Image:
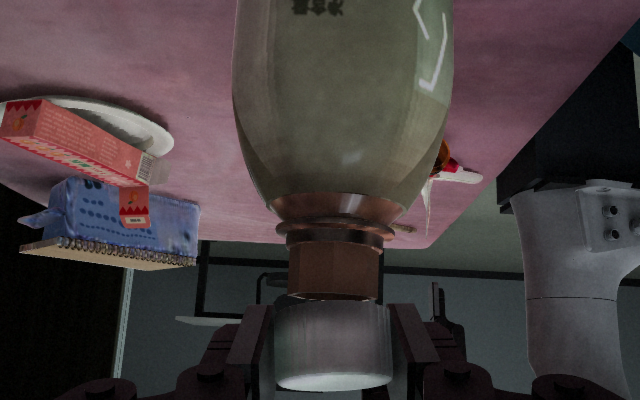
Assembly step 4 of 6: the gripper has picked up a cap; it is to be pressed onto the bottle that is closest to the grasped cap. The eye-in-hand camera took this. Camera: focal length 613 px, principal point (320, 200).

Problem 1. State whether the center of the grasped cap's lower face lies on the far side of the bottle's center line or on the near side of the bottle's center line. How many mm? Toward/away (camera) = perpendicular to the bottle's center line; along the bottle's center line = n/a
Unclear from this view: somewhere between 10.0 mm to the near side and 2.0 mm to the far side. A closer look or another angle would help.
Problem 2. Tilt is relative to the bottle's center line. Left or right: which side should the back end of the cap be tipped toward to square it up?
Left
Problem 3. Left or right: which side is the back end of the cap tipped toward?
Right
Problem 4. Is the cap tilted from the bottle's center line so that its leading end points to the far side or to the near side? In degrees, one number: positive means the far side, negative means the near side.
10
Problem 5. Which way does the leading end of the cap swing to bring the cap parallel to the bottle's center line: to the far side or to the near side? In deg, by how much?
10 degrees to the near side
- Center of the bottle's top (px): (332, 297)
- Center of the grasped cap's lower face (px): (332, 315)
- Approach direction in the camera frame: [0.05, -0.97, 0.25]
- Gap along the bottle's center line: 5.1 mm
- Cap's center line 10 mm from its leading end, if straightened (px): (330, 357)
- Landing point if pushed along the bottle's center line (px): (333, 294)
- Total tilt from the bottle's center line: 11 degrees
